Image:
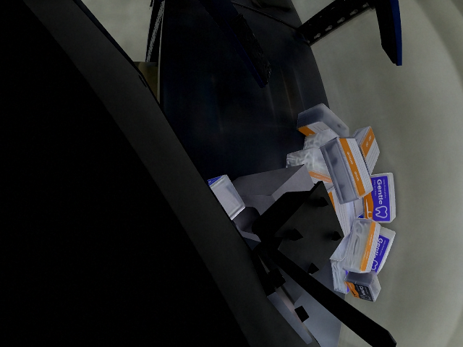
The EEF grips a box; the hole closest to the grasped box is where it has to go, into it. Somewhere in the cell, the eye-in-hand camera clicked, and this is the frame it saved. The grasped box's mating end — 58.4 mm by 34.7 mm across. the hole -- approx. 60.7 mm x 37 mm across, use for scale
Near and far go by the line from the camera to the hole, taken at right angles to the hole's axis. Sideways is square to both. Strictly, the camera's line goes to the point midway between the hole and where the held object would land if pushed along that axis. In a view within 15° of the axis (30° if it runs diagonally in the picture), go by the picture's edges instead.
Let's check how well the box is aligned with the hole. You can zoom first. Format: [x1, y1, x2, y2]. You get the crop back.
[150, 130, 310, 290]
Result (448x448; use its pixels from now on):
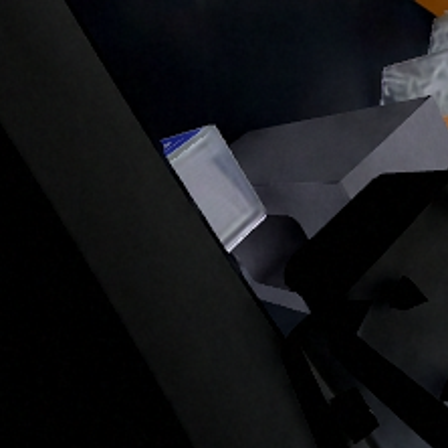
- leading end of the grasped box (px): [201, 173]
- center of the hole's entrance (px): [271, 254]
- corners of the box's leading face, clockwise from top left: [145, 144], [217, 121], [270, 209], [189, 213]
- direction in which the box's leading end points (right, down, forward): [0.67, -0.51, 0.54]
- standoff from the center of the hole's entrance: 4.8 mm
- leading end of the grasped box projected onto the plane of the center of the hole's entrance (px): [212, 166]
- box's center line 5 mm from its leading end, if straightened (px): [190, 181]
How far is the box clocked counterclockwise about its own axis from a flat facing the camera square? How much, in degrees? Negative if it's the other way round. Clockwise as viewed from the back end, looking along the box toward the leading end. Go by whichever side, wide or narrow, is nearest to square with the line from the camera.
-14
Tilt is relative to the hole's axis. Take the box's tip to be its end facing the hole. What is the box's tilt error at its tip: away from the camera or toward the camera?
The tip is off by 5° away from the camera.
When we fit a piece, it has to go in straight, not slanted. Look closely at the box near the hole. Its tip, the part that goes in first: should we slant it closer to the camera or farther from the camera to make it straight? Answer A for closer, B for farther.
A
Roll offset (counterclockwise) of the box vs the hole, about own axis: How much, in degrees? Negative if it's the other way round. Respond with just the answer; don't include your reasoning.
0
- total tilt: 6°
